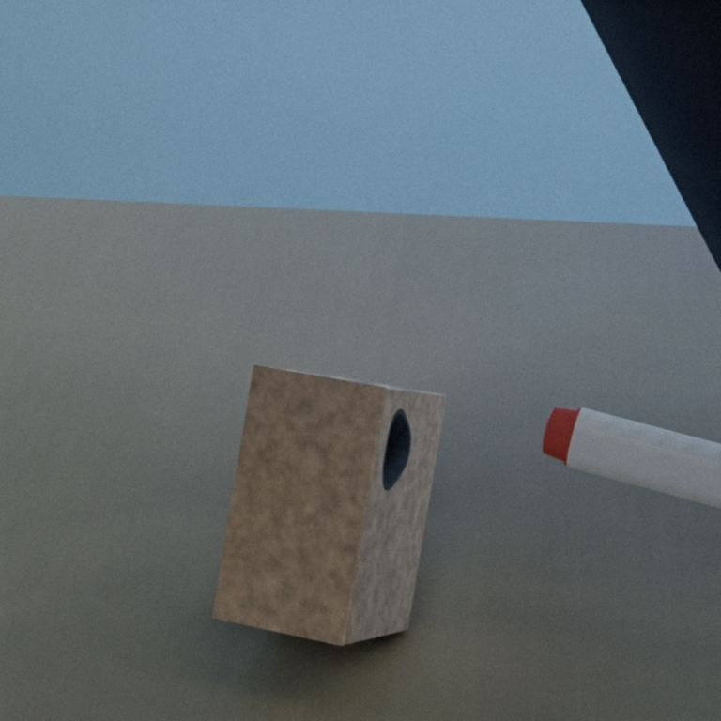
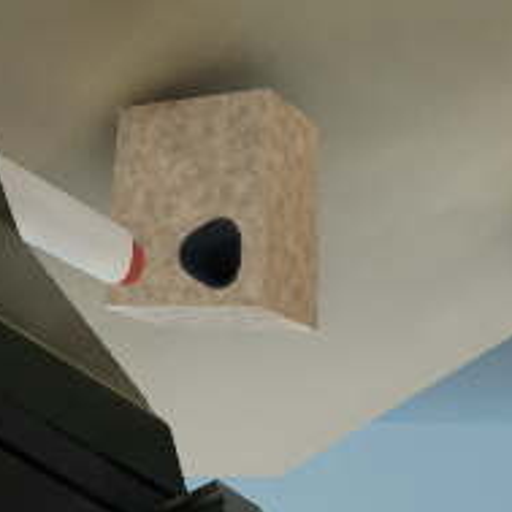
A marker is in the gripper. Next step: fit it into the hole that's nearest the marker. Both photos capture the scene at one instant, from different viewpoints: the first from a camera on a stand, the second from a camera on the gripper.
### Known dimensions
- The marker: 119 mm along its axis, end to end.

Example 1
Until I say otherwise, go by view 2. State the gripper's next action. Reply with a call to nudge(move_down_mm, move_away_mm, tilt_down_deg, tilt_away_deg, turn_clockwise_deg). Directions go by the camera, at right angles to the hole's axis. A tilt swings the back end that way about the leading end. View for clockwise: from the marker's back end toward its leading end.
nudge(-10.1, 0.2, 4, -4, 0)
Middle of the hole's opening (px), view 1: (396, 449)
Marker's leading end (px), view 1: (548, 429)
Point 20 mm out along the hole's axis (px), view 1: (488, 466)
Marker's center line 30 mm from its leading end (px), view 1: (690, 467)
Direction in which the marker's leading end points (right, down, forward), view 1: [-0.93, -0.25, 0.29]
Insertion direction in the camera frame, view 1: [-0.93, -0.16, 0.33]
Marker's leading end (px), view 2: (127, 264)
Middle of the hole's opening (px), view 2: (212, 253)
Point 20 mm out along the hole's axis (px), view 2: (168, 232)
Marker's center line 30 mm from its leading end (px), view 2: (42, 217)
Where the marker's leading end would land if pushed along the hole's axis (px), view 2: (196, 293)
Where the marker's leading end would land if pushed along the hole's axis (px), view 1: (409, 405)
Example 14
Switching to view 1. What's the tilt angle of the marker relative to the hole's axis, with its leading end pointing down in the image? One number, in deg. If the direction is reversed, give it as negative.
-5.1
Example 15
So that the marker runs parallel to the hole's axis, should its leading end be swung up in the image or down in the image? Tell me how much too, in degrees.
Down, 5.1°
